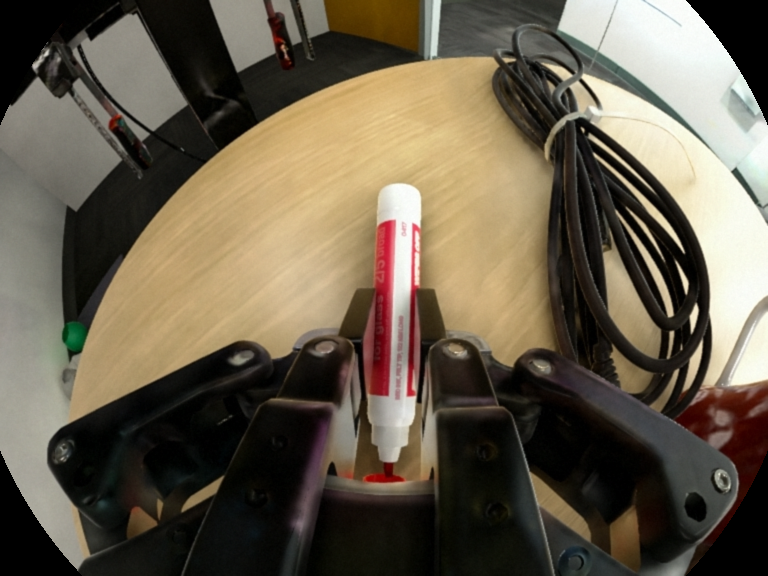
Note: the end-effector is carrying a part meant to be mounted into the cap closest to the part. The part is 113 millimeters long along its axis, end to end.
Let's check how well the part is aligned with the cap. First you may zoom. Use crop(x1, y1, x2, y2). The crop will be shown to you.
crop(340, 410, 440, 510)
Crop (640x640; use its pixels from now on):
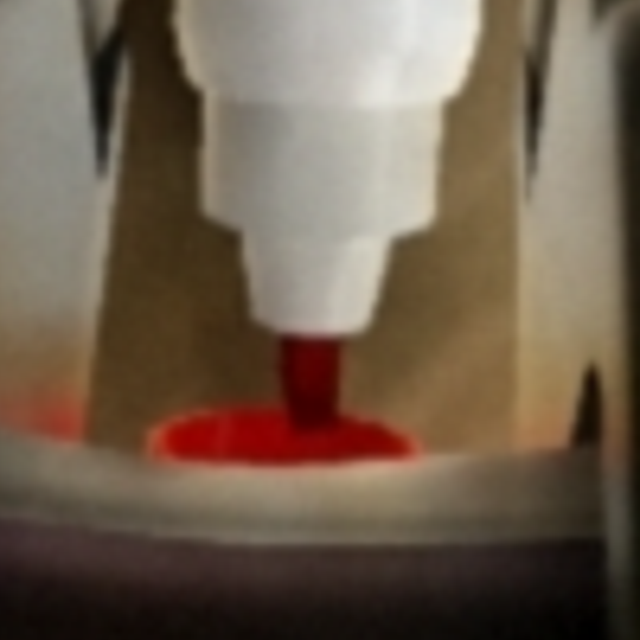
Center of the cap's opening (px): (285, 447)
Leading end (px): (309, 425)
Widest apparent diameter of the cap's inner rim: 248 px
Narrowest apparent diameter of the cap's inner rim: 72 px
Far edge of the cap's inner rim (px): (287, 413)
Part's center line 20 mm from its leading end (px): (326, 96)
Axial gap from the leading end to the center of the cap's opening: 1 mm
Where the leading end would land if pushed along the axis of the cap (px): (308, 446)
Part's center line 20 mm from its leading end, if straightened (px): (322, 93)

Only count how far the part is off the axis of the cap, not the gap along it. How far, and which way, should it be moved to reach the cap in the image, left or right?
1 mm left

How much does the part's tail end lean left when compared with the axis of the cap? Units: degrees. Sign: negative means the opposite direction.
-1
